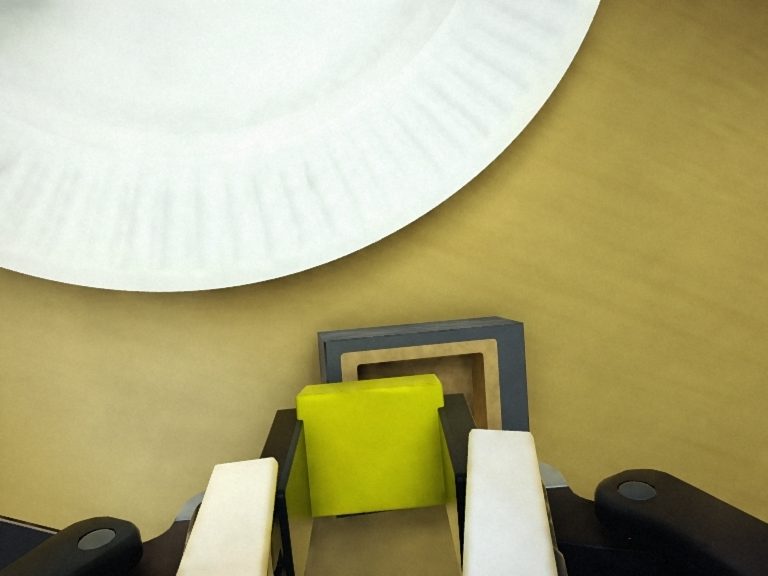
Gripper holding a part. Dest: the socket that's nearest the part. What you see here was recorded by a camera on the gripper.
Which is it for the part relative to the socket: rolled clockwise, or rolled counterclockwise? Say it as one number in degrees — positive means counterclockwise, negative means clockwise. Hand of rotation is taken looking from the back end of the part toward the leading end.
1
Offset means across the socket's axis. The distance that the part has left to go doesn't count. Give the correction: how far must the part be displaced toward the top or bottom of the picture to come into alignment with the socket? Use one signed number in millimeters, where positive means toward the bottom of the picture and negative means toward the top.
-4 mm
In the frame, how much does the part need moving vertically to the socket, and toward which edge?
4 mm, toward the top edge
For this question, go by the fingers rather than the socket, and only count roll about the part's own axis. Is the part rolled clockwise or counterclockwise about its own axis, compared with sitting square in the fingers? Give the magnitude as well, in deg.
0°
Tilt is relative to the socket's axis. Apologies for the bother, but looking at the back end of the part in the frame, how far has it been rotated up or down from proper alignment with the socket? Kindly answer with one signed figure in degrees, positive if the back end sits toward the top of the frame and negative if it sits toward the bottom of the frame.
+4°
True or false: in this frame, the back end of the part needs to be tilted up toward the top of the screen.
False
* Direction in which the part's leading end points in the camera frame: [0.00, 0.02, 1.00]
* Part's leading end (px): (375, 433)
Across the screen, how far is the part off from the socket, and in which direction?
13 mm to the left
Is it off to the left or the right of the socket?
left
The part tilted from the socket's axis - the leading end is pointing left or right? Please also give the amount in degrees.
Right, 10°
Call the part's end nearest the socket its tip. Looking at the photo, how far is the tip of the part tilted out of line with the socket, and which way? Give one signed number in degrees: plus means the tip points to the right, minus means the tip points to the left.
10°
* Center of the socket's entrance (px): (424, 411)
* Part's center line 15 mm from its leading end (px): (374, 448)
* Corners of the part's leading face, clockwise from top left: (304, 385), (435, 373), (446, 482), (314, 494)
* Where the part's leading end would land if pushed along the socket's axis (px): (372, 429)
